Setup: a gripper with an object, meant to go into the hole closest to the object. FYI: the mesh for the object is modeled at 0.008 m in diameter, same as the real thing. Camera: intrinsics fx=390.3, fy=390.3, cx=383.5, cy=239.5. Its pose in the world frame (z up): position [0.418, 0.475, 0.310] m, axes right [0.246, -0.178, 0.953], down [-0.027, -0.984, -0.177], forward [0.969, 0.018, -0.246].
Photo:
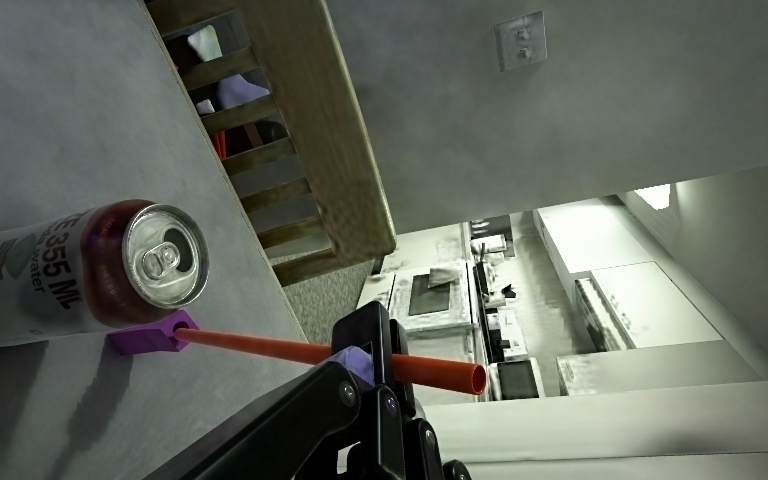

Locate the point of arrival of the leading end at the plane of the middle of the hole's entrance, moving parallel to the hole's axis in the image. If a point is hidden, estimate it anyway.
[177, 334]

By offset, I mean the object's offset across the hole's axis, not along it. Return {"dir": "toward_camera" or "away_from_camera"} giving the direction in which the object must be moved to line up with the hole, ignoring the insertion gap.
{"dir": "away_from_camera"}

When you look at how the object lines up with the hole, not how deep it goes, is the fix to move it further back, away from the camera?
Yes

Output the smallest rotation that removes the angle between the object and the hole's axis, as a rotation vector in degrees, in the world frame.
[-1, 6, -1]

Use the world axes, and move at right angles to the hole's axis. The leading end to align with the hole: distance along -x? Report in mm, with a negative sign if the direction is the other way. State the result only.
-2.6

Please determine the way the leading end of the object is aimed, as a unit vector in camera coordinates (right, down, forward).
[-0.71, 0.11, 0.69]

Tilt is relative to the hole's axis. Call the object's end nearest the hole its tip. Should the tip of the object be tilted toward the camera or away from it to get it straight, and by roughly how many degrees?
Toward the camera, 5°

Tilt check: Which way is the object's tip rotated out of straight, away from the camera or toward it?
The tip is rotated 5° away from the camera.

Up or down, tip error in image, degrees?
Up 3°

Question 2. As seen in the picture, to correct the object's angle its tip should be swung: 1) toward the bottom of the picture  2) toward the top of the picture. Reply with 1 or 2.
1

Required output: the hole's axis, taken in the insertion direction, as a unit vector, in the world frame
[0.41, 0.00, -0.91]

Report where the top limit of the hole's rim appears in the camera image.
[181, 321]

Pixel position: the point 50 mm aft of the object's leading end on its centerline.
[210, 338]

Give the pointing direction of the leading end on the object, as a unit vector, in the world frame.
[0.49, 0.03, -0.87]

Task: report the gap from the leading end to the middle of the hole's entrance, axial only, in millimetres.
4.0 mm

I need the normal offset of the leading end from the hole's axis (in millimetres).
3.8 mm
